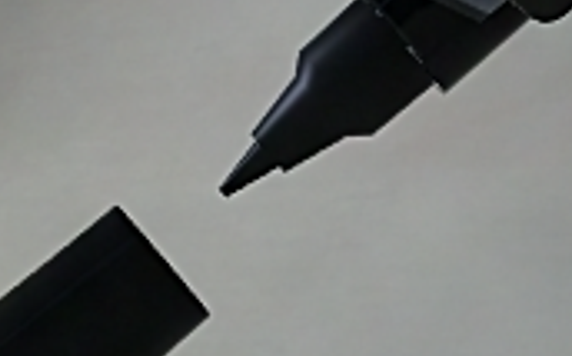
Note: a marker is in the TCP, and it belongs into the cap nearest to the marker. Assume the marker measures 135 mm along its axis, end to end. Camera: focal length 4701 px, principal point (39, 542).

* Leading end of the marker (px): (222, 193)
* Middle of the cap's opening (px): (163, 259)
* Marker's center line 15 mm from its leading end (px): (335, 93)
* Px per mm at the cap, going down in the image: 10.0
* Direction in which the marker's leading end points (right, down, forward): [-0.75, 0.66, 0.06]

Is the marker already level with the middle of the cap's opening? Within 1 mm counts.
No
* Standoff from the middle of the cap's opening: 8.7 mm
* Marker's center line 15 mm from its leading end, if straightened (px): (336, 95)
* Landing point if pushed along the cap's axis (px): (156, 250)

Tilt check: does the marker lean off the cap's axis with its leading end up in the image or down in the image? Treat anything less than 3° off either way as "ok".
ok
